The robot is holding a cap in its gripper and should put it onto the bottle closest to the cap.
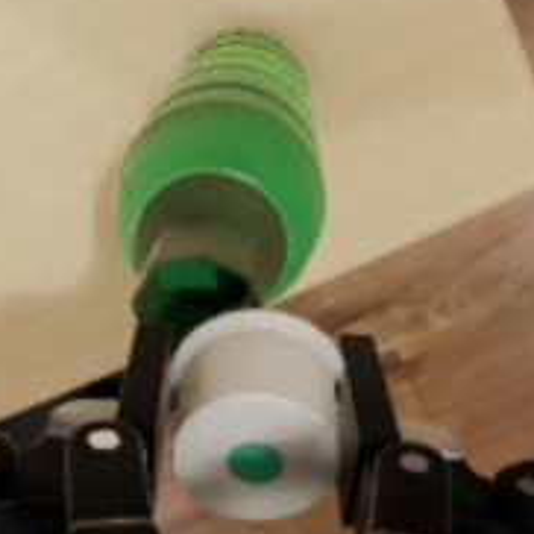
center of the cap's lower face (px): [258, 384]
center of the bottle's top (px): [197, 312]
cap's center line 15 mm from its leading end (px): [256, 433]
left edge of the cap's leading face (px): [167, 373]
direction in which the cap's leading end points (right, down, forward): [-0.03, -0.43, 0.90]
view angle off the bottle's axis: 30°
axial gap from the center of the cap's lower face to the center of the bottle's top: 0.0181 m
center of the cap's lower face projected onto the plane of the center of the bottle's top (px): [260, 338]
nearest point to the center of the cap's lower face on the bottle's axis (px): [187, 357]

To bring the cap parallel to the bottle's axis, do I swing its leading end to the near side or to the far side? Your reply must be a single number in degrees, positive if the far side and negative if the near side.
2

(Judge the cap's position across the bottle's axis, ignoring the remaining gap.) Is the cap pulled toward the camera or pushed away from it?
pushed

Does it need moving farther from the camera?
No.

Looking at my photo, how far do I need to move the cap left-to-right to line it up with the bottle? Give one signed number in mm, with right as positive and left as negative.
-14.4 mm

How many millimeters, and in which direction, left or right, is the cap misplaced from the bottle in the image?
14.4 mm, right

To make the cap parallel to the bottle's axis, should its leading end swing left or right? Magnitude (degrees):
0°
